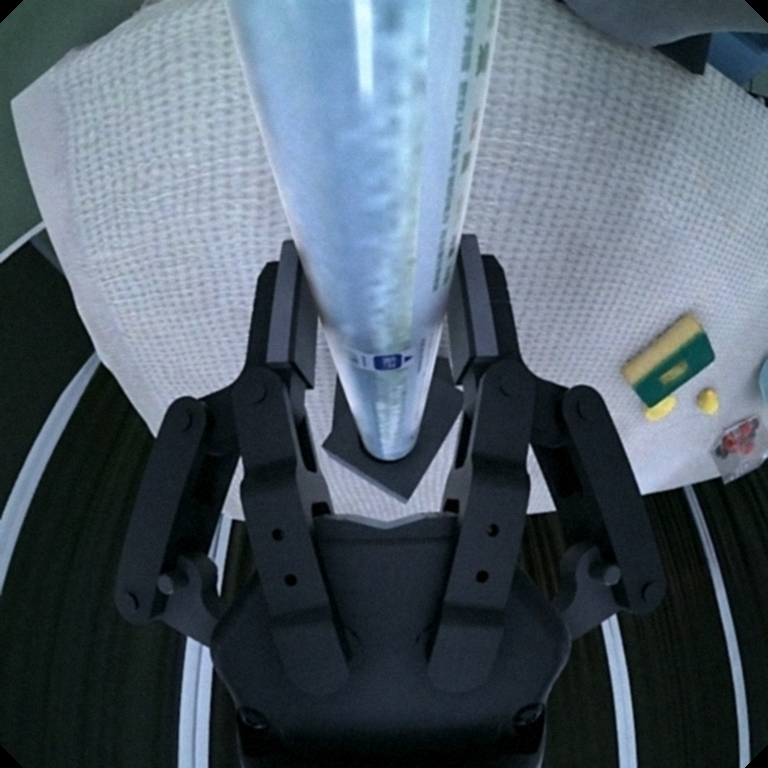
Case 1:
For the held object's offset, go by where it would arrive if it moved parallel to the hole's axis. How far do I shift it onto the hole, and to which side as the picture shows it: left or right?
2.2 mm to the left

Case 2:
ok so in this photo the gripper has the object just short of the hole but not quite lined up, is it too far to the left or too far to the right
too far to the right

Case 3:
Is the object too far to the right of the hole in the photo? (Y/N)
Y
